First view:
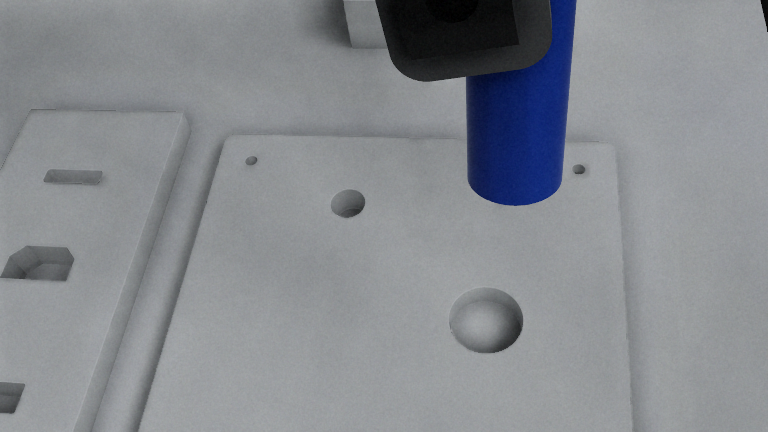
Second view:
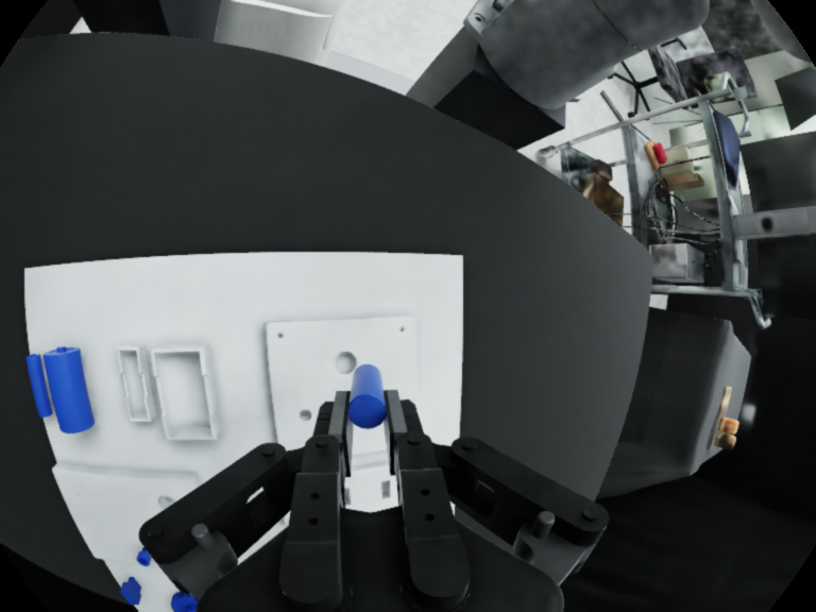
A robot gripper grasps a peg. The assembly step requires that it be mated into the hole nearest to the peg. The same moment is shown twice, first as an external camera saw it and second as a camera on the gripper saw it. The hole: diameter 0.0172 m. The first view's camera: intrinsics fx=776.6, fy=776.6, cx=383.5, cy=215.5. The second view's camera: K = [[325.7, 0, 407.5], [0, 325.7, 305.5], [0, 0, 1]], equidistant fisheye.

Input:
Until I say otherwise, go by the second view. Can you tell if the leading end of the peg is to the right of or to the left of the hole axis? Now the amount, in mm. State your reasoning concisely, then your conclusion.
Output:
Leading end at x=367, y=377, hole at x=345, y=363
Gap along the axis ≈ 57.0 mm
Pushed straight in, it lands at x=346, y=356
Its miss has a component of 1.8 px to the right
Scale that way ≈ 1.35 px/mm
Offset = 1.8 / 1.35 = 1.3 mm
Final answer: Right, 1.3 mm
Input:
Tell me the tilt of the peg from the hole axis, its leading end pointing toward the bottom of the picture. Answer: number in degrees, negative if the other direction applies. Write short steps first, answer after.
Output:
Leading end at x=367, y=377
30 mm back along its center line: x=367, y=396
If it were straight, that would be at x=383, y=394
The difference has a component of 0.7 px toward the bottom of the picture
At about 1.97 px/mm, that's 0.7 / 1.97 = 0.4 mm
Its tail end leans asin(0.4 / 30) = 1° that way, so its leading end points toward the top of the picture
Final answer: -1
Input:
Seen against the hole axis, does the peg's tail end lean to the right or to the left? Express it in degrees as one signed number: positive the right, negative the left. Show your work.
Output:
Leading end at x=367, y=377
30 mm back along its center line: x=367, y=396
If it were straight, that would be at x=383, y=394
The difference has a component of 16.1 px to the left
At about 2.04 px/mm, that's 16.1 / 2.04 = 7.9 mm
Its tail end leans asin(7.9 / 30) = 15° that way, so its leading end points to the right
Final answer: -15
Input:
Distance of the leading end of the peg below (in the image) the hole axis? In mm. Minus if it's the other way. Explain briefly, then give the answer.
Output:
Leading end at x=367, y=377, hole at x=345, y=363
Gap along the axis ≈ 57.0 mm
Pushed straight in, it lands at x=346, y=356
Its miss has a component of 6.6 px toward the top of the picture
Scale that way ≈ 1.34 px/mm
Offset = 6.6 / 1.34 = 4.9 mm
Final answer: -4.9
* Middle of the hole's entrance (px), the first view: x=485, y=319
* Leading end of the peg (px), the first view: x=514, y=178
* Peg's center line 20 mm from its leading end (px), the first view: x=517, y=77
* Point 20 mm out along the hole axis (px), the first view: x=485, y=276
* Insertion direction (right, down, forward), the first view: [0.11, 0.57, 0.82]
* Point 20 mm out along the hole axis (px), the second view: x=351, y=370
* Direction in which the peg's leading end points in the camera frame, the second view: [-0.12, -0.08, 0.99]
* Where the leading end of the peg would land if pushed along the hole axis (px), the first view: x=506, y=325
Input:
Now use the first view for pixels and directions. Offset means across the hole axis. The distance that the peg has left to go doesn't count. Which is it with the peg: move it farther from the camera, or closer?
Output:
Move it farther from the camera, 1.5 mm.
